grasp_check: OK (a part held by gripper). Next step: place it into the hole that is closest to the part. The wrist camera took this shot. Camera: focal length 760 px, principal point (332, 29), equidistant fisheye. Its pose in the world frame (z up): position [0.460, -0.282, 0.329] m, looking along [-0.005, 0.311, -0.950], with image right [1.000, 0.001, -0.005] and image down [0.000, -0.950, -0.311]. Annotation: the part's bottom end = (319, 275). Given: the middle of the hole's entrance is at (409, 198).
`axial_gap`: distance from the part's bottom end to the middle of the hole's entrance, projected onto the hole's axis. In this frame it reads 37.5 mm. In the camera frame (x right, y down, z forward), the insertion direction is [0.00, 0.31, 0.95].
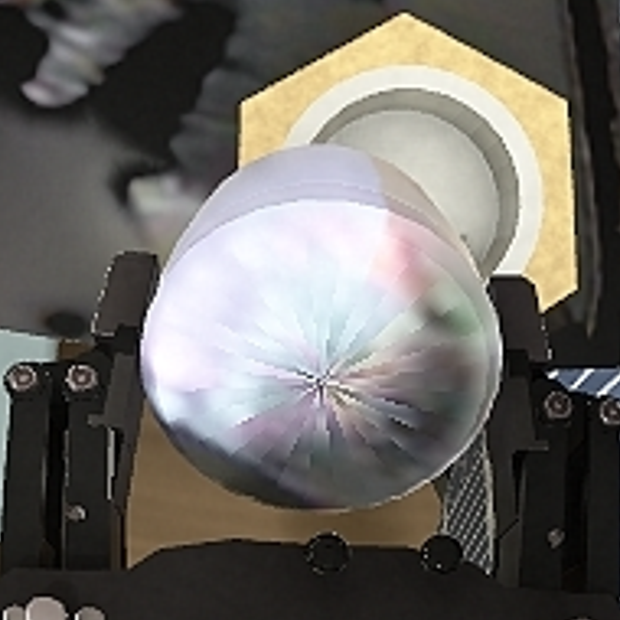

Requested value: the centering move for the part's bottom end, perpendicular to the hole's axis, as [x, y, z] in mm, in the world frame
[23.7, 20.9, 0.0]
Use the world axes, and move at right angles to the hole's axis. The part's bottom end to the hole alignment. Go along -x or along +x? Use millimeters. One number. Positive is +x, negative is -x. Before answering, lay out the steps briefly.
Move right ≈ 23.7 mm, along [1.00, 0.00, 0.00]
Move toward the bottom of the picture ≈ -20.9 mm, along [0.00, -1.00, 0.00]
x: 23.7 × 1.0 + -20.9 × 0.0 = 23.7 mm
So: +23.7
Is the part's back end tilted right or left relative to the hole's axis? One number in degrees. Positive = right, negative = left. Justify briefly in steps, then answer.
Leading end at (319, 275)
30 mm back along its center line: (320, 331)
If it were straight, that would be at (315, 277)
The difference has a component of 4.7 px right
At about 5.48 px/mm, that's 4.7 / 5.48 = 0.9 mm
Its back end leans asin(0.9 / 30) = 2° that way, so its leading end points left
So: +2
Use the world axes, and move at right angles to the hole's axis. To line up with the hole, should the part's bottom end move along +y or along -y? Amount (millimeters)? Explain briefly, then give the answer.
Move right ≈ 23.7 mm, along [1.00, 0.00, 0.00]
Move toward the bottom of the picture ≈ -20.9 mm, along [0.00, -1.00, 0.00]
y: 23.7 × 0.0 + -20.9 × -1.0 = 20.9 mm
So: +y, 20.9 mm
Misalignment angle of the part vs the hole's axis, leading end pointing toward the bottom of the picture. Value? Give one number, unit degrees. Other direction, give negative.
-20
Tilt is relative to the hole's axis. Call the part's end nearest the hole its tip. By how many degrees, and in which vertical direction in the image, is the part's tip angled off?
20° up
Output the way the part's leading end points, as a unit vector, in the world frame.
[-0.03, 0.34, -0.94]
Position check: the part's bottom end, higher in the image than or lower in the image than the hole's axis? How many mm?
lower, 20.9 mm
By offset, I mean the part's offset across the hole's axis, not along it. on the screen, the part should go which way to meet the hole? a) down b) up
b
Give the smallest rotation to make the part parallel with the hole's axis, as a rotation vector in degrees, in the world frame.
[-20, -2, 0]
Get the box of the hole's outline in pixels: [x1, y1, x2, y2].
[295, 88, 519, 311]
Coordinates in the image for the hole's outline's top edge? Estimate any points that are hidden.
(406, 87)
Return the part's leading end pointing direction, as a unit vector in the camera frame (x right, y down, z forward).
[-0.02, -0.03, 1.00]
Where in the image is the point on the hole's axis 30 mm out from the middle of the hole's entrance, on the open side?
(421, 186)
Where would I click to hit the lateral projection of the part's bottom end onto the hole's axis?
(424, 182)
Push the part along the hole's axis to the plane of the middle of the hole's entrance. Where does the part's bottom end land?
(322, 274)
